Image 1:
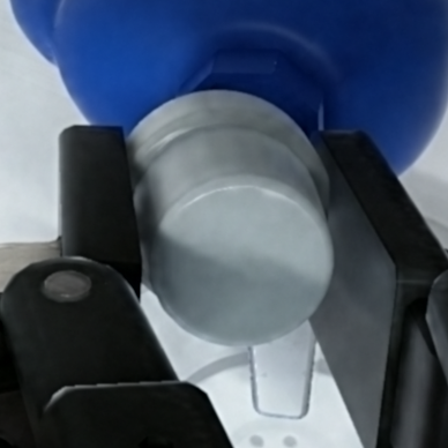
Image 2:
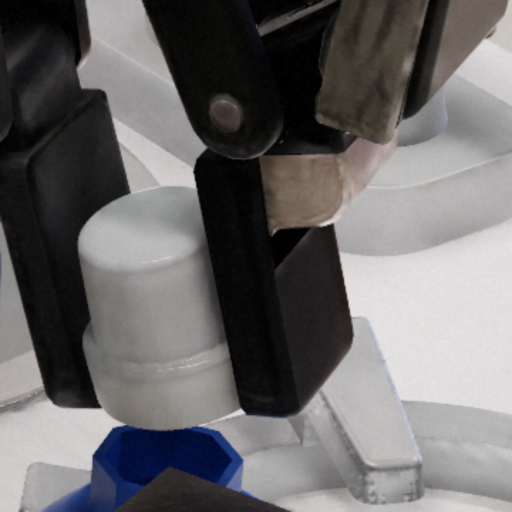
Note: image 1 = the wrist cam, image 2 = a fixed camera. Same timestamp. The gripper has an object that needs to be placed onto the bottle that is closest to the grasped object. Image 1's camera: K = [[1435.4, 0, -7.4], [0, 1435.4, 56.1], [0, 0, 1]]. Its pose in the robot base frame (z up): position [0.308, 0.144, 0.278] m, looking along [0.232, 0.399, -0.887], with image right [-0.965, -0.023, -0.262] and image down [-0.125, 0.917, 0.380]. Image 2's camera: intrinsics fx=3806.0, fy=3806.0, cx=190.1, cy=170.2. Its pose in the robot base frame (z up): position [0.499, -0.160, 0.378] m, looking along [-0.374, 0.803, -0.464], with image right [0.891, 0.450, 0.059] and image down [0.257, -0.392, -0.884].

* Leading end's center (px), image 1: (214,190)
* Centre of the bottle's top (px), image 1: (244,140)
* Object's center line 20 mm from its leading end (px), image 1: (236,251)
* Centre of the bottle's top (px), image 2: (167,457)
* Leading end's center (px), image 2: (190,375)
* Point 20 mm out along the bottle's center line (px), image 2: (176,325)
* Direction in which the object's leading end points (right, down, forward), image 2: [0.22, 0.84, 0.50]
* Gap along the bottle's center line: 13 mm
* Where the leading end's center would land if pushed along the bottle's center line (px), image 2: (184,459)
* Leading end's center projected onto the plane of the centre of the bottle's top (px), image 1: (227,143)
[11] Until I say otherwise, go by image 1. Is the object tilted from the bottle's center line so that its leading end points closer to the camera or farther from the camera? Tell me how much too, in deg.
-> Farther, 12°
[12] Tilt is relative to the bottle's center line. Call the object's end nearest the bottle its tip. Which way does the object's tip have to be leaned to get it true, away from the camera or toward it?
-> Toward
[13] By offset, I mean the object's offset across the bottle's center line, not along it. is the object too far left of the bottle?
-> yes
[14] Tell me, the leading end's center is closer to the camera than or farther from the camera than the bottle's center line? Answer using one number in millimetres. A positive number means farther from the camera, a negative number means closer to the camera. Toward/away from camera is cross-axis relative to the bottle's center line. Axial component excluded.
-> 1
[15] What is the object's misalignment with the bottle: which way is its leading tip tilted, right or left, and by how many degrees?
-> Left, 11 degrees
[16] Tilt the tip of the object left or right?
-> Right
